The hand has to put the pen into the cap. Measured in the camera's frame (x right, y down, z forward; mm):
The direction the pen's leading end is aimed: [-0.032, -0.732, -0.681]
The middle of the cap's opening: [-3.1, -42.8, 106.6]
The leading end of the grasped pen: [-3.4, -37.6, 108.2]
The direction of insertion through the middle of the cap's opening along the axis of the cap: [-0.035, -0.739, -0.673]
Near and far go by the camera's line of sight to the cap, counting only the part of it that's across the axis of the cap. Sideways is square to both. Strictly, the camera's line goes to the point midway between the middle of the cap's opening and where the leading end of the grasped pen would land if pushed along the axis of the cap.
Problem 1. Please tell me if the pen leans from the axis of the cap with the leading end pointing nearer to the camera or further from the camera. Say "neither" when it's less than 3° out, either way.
neither

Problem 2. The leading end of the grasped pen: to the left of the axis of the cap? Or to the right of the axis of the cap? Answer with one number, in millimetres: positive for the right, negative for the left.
-1

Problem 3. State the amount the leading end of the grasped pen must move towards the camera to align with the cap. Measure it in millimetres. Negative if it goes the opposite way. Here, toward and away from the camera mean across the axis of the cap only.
-2

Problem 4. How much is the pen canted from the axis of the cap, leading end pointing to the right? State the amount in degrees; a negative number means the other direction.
+0.1
